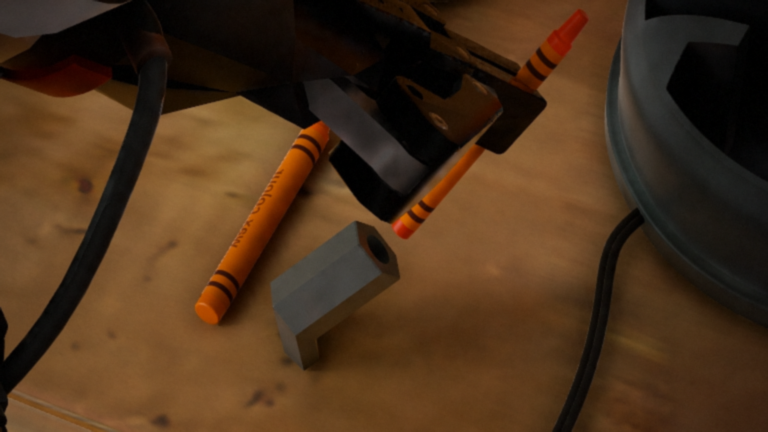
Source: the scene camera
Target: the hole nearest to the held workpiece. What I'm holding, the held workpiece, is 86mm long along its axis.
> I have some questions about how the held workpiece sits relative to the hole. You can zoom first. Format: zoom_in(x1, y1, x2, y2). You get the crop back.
zoom_in(340, 150, 510, 320)
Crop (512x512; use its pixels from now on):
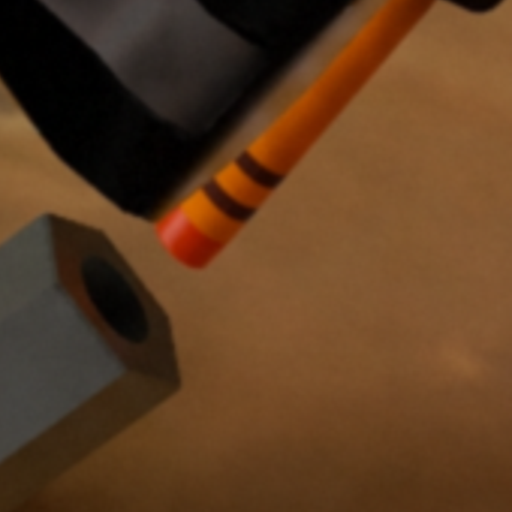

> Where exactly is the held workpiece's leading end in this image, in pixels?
(178, 245)

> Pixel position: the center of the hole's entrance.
(114, 299)

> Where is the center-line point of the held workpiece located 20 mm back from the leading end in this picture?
(302, 100)

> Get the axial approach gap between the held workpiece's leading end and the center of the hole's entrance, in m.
0.009

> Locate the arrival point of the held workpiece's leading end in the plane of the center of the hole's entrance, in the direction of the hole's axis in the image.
(111, 294)

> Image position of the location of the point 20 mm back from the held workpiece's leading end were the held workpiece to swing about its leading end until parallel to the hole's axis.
(335, 131)

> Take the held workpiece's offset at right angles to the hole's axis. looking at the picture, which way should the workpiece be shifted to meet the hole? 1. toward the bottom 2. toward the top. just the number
1

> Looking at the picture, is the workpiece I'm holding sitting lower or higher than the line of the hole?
higher

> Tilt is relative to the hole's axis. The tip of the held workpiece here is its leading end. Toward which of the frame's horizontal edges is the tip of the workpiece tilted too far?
Toward the bottom edge
